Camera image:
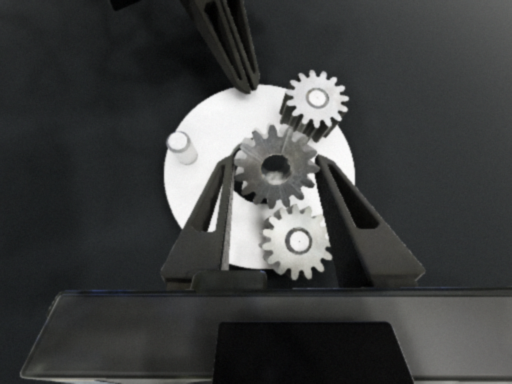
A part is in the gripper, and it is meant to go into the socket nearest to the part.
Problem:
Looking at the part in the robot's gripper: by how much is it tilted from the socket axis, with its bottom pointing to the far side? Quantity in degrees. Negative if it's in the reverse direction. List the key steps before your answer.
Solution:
Bottom at [272, 159]
20 mm back along its center line: [275, 166]
If it were straight, that would be at [278, 145]
The difference has a component of 18.7 px to the near side
At about 1.84 px/mm, that's 18.7 / 1.84 = 10.2 mm
Its tail end leans asin(10.2 / 20) = 31° that way, so its bottom points to the far side
Answer: 31
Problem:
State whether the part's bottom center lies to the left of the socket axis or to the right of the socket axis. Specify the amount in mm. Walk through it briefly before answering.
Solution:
Bottom at [272, 159], socket at [262, 168]
Gap along the axis ≈ 26.0 mm
Pushed straight in, it lands at [267, 171]
Its miss has a component of 6.4 px right
Scale that way ≈ 1.4 px/mm
Offset = 6.4 / 1.4 = 4.6 mm
Answer: right, 4.6 mm
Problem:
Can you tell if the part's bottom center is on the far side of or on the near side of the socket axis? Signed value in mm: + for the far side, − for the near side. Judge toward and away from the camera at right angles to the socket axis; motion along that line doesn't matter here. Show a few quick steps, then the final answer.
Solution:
Bottom at [272, 159], socket at [262, 168]
Gap along the axis ≈ 26.0 mm
Pushed straight in, it lands at [267, 171]
Its miss has a component of 0.8 px to the near side
Scale that way ≈ 1.34 px/mm
Offset = 0.8 / 1.34 = 0.6 mm
Answer: -0.6
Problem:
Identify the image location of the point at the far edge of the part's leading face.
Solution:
[287, 125]
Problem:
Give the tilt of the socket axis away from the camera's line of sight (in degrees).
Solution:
18°
